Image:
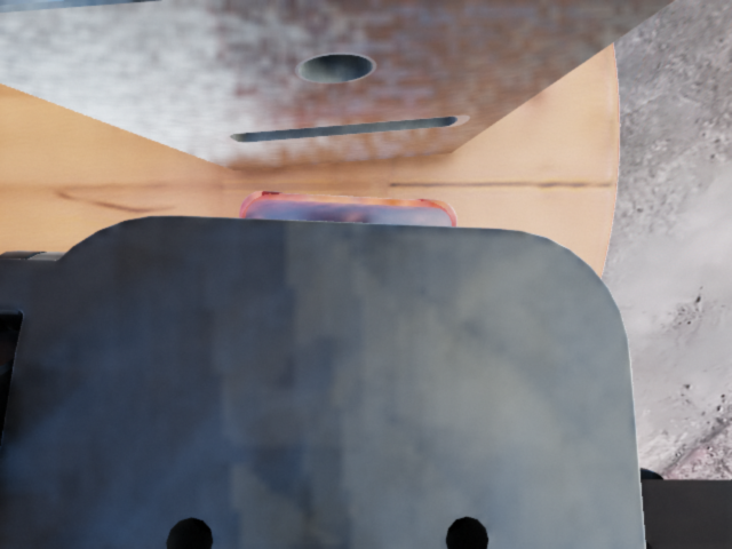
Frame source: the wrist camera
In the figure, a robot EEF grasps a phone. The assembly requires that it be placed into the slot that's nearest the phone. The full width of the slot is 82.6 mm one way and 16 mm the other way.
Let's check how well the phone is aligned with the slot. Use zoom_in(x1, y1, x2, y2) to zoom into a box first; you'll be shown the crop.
zoom_in(130, 0, 520, 390)
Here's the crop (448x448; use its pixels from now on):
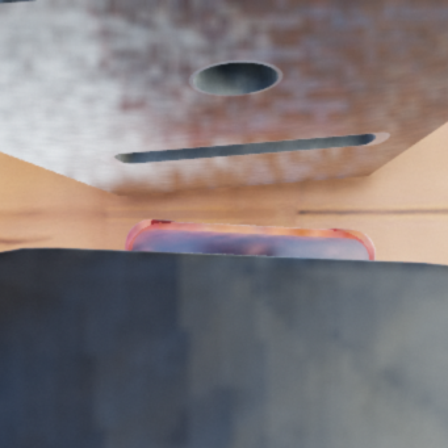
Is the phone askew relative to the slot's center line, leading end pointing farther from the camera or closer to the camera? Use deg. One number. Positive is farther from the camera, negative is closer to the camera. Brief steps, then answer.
If it were straight, the phone would be seen about 87° from end-on
It's seen about 85° from end-on
Its tail end leans 87 - 85 = 2° closer to the camera, so its leading end points farther from the camera
So: +2
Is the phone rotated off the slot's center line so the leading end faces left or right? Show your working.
Leading end at (254, 224)
10 mm back along its center line: (252, 256)
If it were straight, that would be at (256, 256)
The difference has a component of 4.0 px left
At about 3.13 px/mm, that's 4.0 / 3.13 = 1.3 mm
Its tail end leans asin(1.3 / 10) = 7° that way, so its leading end points right
So: right
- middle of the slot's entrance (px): (246, 149)
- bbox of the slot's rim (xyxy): [116, 135, 374, 163]
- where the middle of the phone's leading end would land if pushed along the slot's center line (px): (247, 145)
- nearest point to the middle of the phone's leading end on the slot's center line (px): (252, 225)
